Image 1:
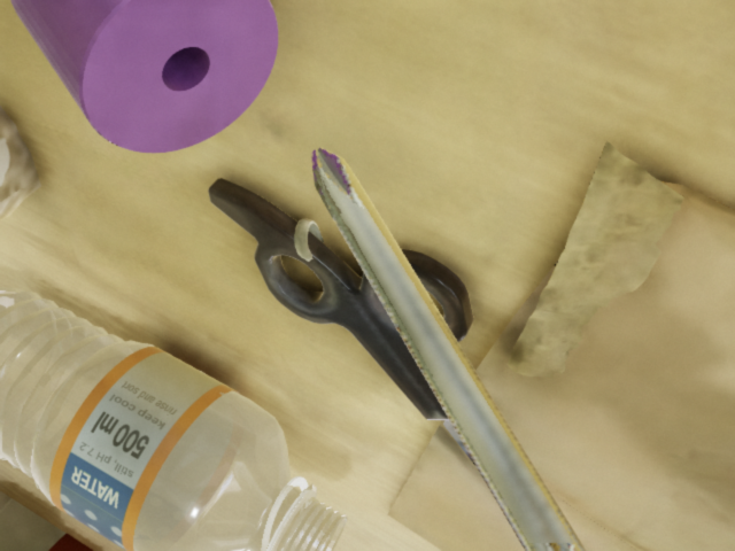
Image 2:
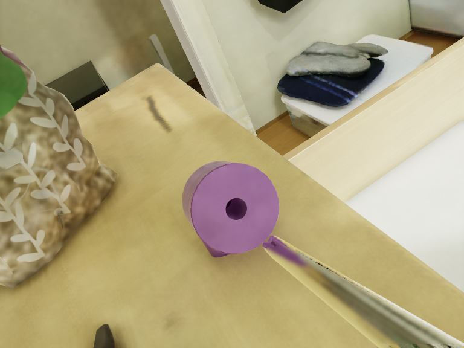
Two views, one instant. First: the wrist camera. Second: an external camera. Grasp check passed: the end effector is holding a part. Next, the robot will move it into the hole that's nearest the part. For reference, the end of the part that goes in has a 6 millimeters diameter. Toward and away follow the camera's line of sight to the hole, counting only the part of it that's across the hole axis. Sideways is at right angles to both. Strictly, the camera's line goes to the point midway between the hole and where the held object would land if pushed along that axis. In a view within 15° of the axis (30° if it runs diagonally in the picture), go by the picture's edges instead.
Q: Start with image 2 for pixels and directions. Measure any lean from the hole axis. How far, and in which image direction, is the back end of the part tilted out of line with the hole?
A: 6° to the left
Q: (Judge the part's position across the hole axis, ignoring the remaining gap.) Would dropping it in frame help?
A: No
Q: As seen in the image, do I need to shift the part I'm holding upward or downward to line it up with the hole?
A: upward
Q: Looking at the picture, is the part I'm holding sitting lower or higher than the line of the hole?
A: lower
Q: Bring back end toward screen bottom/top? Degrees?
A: Toward screen bottom, 5°
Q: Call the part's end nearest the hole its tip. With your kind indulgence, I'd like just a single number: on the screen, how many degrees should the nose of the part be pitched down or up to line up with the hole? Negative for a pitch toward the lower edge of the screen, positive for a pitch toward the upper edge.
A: +5°
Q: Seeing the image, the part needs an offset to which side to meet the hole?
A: The left
